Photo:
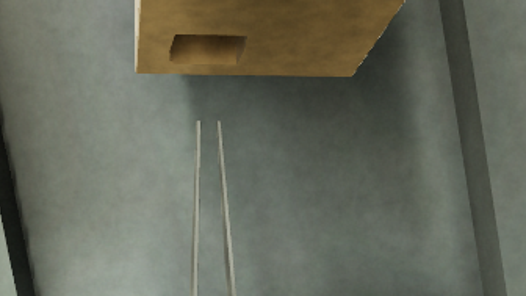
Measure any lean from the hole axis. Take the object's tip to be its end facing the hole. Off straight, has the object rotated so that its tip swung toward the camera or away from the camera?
Toward the camera
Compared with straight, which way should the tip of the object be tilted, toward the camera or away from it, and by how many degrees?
Away from the camera, 7°
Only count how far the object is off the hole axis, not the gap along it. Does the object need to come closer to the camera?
No.
